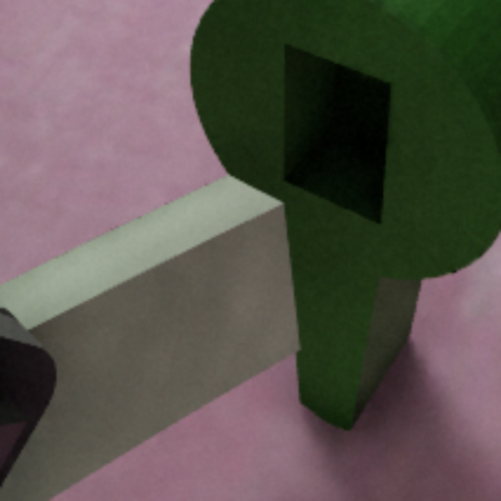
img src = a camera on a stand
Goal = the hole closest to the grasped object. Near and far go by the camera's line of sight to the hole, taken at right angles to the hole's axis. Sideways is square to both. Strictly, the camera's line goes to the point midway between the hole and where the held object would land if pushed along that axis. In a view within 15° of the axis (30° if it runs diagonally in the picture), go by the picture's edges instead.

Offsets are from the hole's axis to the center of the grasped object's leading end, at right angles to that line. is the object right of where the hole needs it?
yes
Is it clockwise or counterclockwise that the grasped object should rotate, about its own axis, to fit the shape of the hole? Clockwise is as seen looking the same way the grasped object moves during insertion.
clockwise
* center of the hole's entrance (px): (333, 135)
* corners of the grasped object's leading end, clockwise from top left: (228, 174), (283, 203), (300, 349), (246, 313)
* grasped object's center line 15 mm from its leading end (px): (158, 322)
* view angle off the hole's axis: 49°
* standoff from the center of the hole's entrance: 21 mm
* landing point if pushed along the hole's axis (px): (351, 153)
